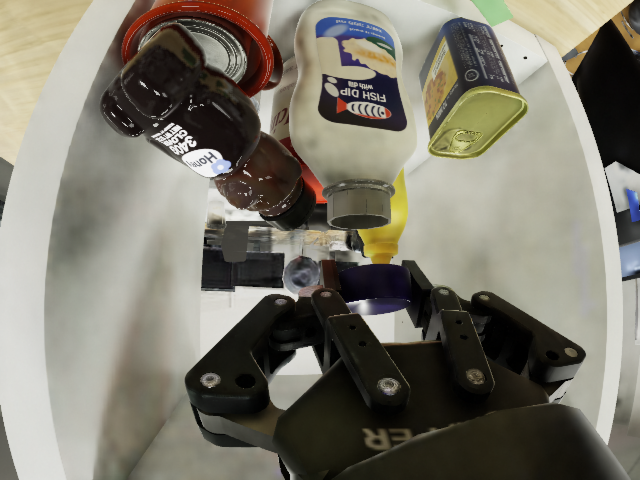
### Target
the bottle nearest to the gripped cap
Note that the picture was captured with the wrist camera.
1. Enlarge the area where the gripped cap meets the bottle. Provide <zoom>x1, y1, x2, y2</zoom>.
<zoom>290, 190, 450, 350</zoom>
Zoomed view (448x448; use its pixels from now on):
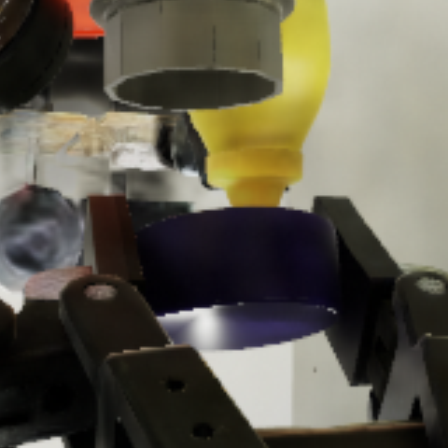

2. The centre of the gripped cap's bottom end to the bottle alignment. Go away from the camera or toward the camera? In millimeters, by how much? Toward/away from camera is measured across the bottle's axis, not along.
Unclear from this view: probably between 4.0 mm toward and 6.0 mm away. I'd look again from closer, or from another side.

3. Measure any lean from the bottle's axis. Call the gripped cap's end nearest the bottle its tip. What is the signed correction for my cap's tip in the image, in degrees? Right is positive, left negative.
3°

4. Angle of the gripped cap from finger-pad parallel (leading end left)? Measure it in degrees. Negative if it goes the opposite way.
0

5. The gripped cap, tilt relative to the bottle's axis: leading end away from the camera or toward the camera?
Away

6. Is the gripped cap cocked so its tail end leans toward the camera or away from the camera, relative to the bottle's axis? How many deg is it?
Toward, 15 deg
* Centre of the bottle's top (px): (194, 91)
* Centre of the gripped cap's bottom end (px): (227, 242)
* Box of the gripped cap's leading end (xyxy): [120, 202, 335, 274]
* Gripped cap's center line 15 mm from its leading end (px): (232, 320)
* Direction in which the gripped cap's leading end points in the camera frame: [0.00, -0.90, 0.44]
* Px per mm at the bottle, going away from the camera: 1.2

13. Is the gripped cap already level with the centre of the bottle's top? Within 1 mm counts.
No
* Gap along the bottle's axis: 29.4 mm
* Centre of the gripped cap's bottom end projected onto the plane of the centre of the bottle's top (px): (224, 90)
